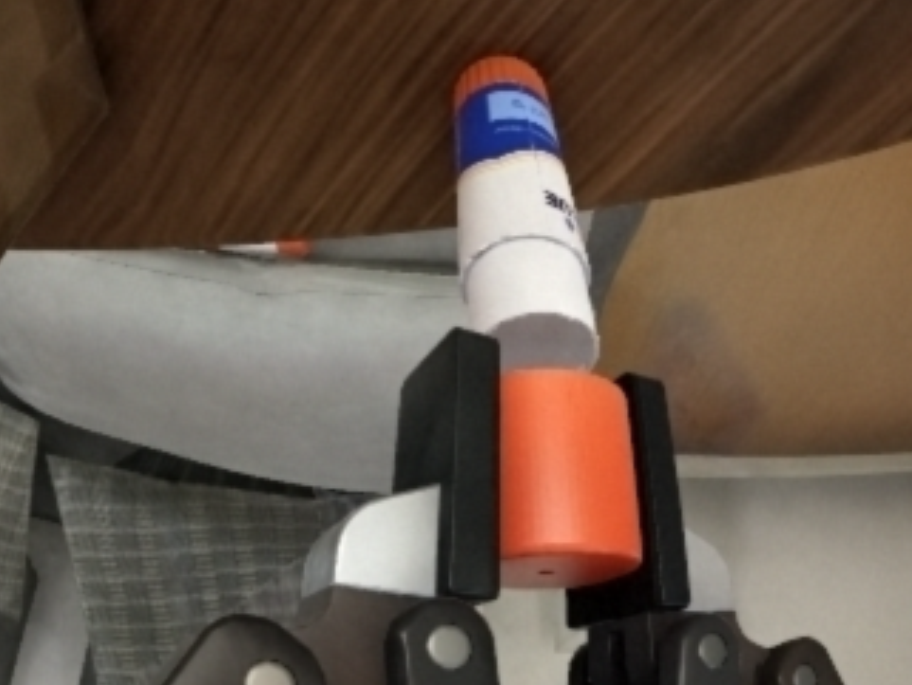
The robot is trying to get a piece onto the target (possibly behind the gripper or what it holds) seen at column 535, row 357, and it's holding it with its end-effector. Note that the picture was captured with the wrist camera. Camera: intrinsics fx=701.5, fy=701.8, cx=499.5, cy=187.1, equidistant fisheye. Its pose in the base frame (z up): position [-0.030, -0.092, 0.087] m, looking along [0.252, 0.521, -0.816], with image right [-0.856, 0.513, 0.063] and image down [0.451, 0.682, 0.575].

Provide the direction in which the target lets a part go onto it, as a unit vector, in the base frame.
[0.00, 0.00, -1.00]

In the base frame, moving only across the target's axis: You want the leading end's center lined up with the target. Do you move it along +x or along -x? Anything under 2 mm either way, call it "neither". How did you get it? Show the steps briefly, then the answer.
Move right ≈ 0.6 mm, along [-0.91, 0.41, 0.00]
Move to the far side ≈ 7.7 mm, along [0.41, 0.91, 0.00]
x: 0.6 × -0.91 + 7.7 × 0.41 = 2.6 mm
Final answer: +x

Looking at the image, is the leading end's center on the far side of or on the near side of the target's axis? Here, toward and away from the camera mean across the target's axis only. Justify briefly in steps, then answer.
Leading end at (539, 409), target at (535, 357)
Gap along the axis ≈ 17.2 mm
Pushed straight on, it lands at (528, 328)
Its miss has a component of 29.1 px to the near side
Scale that way ≈ 3.8 px/mm
Offset = 29.1 / 3.8 = 7.7 mm
Final answer: Near side

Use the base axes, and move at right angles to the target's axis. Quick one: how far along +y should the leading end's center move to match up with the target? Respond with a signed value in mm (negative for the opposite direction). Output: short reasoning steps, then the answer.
Move right ≈ 0.6 mm, along [-0.91, 0.41, 0.00]
Move to the far side ≈ 7.7 mm, along [0.41, 0.91, 0.00]
y: 0.6 × 0.41 + 7.7 × 0.91 = 7.3 mm
Final answer: 7.3

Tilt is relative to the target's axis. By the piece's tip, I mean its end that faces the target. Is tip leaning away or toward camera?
toward

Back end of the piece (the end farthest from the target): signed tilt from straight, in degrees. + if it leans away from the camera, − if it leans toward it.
11°

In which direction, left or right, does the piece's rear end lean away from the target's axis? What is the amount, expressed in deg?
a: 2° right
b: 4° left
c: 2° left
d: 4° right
b

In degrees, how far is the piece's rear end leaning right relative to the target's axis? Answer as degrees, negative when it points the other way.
-4

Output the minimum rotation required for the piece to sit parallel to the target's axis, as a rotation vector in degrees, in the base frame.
[8, -8, 0]
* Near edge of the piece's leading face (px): (532, 368)
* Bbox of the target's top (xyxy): [470, 312, 599, 396]
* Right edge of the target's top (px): (600, 348)
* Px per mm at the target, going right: 5.6
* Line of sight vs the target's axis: 49°
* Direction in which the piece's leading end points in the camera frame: [-0.02, -0.72, 0.69]
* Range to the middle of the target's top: 12.6 cm
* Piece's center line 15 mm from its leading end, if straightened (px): (549, 492)
